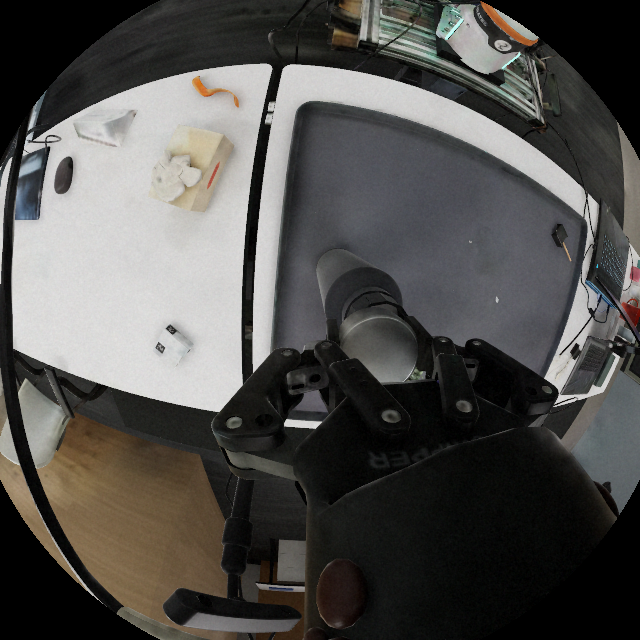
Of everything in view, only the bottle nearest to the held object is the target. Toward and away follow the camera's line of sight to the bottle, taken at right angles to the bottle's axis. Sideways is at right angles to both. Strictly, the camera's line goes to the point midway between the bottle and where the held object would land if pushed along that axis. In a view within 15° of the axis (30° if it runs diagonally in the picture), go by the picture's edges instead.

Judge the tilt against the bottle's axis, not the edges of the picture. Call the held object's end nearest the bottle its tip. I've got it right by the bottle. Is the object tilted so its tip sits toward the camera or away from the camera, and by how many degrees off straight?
Tip away from the camera, 9°

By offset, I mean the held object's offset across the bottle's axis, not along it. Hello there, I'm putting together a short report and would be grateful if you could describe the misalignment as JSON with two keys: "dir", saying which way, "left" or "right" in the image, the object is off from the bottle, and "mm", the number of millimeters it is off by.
{"dir": "left", "mm": 10}
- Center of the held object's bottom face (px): [372, 344]
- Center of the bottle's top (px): [381, 331]
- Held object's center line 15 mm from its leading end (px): [376, 352]
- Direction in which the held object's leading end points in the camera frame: [0.03, -0.22, 0.97]
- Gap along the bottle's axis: 9 mm
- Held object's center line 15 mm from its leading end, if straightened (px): [377, 355]
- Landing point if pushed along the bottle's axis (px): [369, 338]
